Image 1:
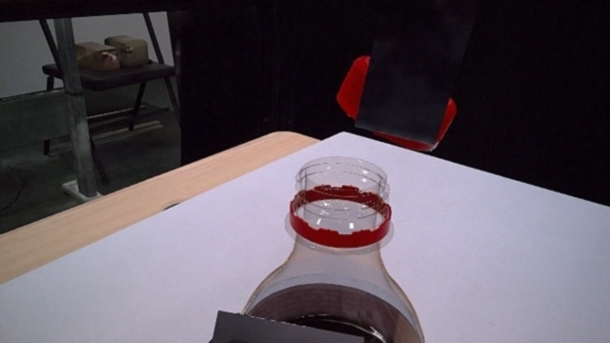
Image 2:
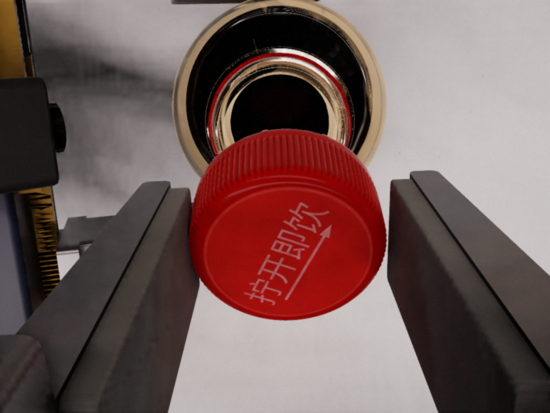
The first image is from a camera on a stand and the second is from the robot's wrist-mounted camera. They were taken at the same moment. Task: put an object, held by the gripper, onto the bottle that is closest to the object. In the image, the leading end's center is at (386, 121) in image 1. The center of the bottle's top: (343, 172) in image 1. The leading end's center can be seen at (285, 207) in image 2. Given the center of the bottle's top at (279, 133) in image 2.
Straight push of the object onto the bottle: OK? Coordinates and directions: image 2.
No. Swing the object's back end 21° up in the image, pivoting on its leading end. Shift the object 1 mm left and 10 mm up in the image. Then slide it straight on.
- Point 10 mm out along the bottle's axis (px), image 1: (346, 140)
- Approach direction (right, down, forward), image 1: [-0.04, 0.91, 0.41]
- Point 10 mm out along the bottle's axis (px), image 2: (279, 140)
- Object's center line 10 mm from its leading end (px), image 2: (287, 246)
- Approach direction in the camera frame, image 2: [0.01, -0.25, 0.97]
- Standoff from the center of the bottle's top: 17 mm
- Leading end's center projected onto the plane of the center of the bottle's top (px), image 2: (284, 186)
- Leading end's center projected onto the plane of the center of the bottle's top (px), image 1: (379, 176)
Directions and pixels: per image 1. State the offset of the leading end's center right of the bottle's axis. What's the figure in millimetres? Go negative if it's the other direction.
10
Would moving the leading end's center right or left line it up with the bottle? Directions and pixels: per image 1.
Left
